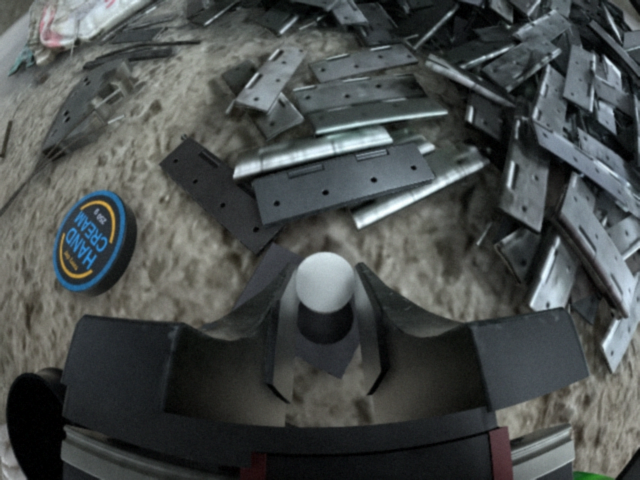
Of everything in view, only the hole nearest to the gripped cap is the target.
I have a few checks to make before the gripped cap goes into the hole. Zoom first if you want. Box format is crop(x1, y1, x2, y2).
crop(220, 190, 430, 400)
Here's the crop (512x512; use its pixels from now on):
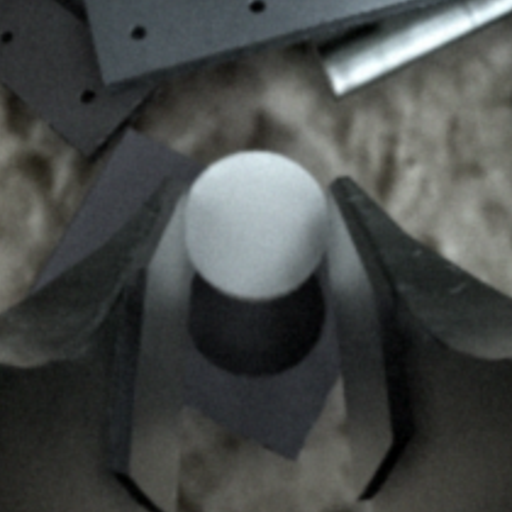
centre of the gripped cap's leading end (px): (256, 233)
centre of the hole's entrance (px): (254, 303)
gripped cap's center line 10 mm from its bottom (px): (255, 226)
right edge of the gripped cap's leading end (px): (324, 232)
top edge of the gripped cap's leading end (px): (255, 166)
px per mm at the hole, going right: 4.5
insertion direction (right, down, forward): [0.02, 0.38, 0.93]
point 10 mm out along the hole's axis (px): (254, 297)

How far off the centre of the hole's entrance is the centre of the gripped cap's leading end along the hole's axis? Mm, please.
Hard to tell when looking along the axis: roughly 0 to 12 mm. A look from the side would help.
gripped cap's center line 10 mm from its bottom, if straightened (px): (255, 222)
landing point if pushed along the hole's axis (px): (256, 239)

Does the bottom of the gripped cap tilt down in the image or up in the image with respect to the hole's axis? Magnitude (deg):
5° up

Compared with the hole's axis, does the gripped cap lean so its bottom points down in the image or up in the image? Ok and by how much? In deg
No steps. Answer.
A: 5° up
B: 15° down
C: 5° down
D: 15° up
A

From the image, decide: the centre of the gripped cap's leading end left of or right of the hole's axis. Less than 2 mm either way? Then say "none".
none

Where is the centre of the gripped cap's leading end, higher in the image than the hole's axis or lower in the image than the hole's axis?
higher

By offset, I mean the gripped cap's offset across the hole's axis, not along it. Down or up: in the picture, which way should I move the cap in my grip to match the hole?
down
